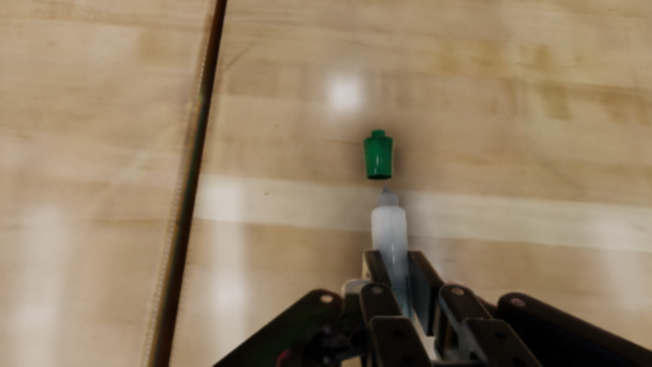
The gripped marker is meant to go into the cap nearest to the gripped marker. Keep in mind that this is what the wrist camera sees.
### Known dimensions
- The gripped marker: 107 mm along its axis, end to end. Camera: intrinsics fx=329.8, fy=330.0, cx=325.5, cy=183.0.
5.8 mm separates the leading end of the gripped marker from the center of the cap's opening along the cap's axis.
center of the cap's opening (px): [379, 177]
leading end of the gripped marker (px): [386, 185]
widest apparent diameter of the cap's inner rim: 24 px
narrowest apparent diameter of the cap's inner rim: 5 px
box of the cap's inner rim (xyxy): [367, 174, 391, 179]
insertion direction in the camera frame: [0.01, -0.98, 0.21]
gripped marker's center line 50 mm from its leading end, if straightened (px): [388, 279]
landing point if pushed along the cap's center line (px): [385, 175]
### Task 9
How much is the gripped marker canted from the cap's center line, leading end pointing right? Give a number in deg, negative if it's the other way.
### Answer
-2
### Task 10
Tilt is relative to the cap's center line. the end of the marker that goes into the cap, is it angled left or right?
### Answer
left
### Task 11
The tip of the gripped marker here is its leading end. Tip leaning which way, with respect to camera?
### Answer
Away from the camera.
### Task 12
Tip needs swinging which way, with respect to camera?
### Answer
Toward the camera.
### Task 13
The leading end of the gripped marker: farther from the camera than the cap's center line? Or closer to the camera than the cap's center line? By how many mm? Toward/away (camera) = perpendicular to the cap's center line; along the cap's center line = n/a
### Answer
Hard to tell from this view: probably between 9.0 mm closer and 3.0 mm farther. A closer look or another angle would help.
